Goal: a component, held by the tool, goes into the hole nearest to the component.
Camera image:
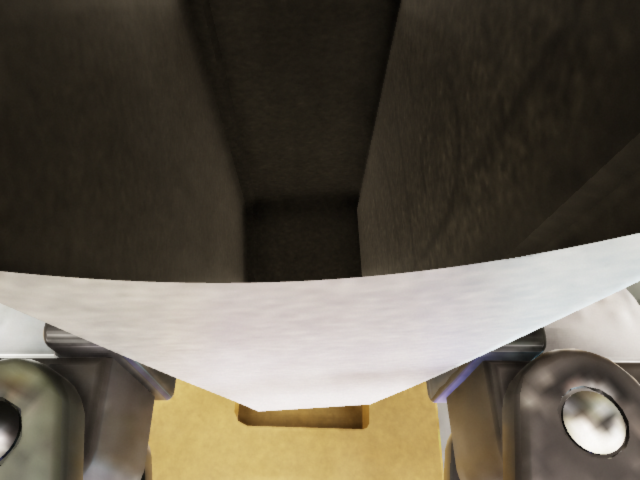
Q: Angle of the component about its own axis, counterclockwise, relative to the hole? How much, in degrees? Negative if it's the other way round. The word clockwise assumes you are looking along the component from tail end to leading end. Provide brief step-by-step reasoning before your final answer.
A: Across its leading end, its midline runs from (246, 301) to (367, 294)
Matched to the hole, that would run from (247, 296) to (367, 299)
So it's rolled about 5° counterclockwise
=> 5

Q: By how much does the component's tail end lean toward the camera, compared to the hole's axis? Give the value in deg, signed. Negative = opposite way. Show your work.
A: Leading end at (307, 297)
50 mm back along its center line: (303, 213)
If it were straight, that would be at (323, 169)
The difference has a component of 43.9 px toward the camera
At about 5.34 px/mm, that's 43.9 / 5.34 = 8.2 mm
Its tail end leans asin(8.2 / 50) = 9° that way, so its leading end points away from the camera
=> 9

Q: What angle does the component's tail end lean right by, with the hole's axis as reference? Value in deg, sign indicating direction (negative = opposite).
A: -2
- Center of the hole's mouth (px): (306, 318)
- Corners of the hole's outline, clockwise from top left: (250, 227), (366, 233), (373, 429), (231, 425)
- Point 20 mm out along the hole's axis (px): (310, 287)
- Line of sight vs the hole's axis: 21°
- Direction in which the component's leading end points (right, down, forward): [-0.01, 0.36, 0.93]
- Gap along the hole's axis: 15.0 mm
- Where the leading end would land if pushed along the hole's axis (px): (304, 320)
